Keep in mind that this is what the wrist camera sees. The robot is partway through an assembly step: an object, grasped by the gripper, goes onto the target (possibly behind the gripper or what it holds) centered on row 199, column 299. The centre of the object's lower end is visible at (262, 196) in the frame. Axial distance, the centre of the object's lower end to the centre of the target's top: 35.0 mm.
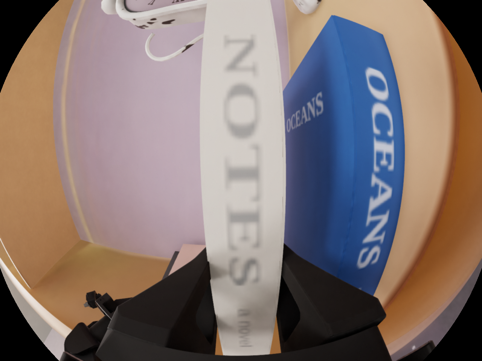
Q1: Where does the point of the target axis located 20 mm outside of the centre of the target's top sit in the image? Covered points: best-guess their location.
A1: (278, 199)

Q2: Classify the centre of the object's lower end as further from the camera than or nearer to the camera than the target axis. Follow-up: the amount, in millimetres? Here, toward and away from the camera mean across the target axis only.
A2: Hard to tell from this view: probably between 17 mm nearer and 4 mm nearer. A closer look or another angle would help.

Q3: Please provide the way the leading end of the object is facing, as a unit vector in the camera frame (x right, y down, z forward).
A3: [1.00, -0.02, -0.01]

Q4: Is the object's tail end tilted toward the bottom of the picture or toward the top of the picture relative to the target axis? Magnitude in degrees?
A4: down, 1°

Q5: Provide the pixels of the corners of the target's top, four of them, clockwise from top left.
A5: (331, 14), (303, 356), (275, 264), (279, 96)

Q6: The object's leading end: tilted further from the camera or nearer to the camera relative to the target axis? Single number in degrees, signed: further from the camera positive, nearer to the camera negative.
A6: -1

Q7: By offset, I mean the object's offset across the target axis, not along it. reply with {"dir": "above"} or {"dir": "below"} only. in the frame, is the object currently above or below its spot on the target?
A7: {"dir": "above"}

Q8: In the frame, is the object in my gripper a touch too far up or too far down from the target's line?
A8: up

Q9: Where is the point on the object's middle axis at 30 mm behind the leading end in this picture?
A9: (226, 197)

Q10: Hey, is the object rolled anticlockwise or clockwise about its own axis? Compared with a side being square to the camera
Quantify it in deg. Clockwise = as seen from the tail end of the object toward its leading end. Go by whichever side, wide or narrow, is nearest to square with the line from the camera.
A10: clockwise, 12°

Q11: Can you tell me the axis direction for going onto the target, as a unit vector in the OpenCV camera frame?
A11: [1.00, 0.00, 0.00]

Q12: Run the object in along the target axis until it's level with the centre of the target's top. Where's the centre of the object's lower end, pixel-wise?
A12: (301, 195)
